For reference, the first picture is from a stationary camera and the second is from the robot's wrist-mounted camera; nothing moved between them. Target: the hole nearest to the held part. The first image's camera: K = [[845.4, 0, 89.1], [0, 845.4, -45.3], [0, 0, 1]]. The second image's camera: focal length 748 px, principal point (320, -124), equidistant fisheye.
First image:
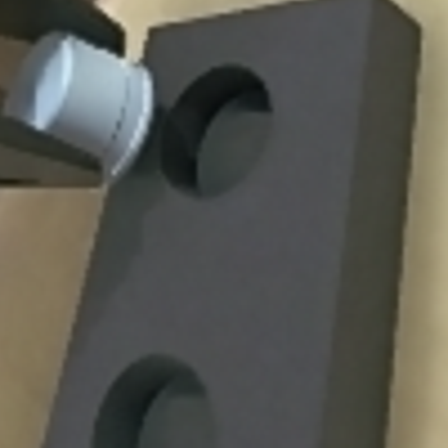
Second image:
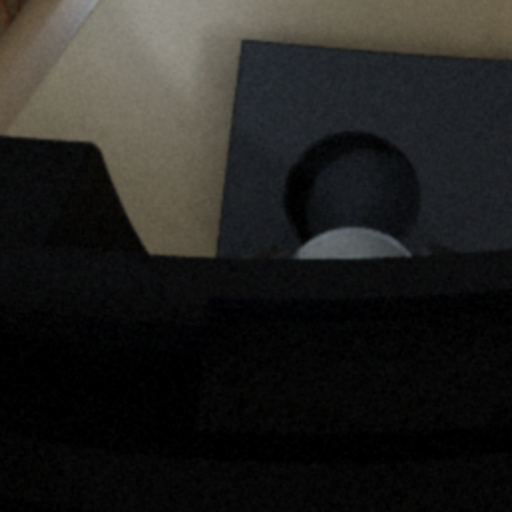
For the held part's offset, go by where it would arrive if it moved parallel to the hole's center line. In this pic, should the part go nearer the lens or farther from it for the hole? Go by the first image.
Nearer
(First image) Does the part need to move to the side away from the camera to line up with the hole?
No
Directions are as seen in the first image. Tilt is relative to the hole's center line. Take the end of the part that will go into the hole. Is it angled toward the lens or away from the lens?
Toward the lens
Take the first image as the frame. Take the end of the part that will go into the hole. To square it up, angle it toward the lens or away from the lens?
Away from the lens
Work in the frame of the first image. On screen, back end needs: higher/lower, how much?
Higher, 5°
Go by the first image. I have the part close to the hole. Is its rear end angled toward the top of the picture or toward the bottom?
Bottom
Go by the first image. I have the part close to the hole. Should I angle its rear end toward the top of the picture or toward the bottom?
Top
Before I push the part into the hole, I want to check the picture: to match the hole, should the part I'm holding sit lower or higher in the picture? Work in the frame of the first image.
higher
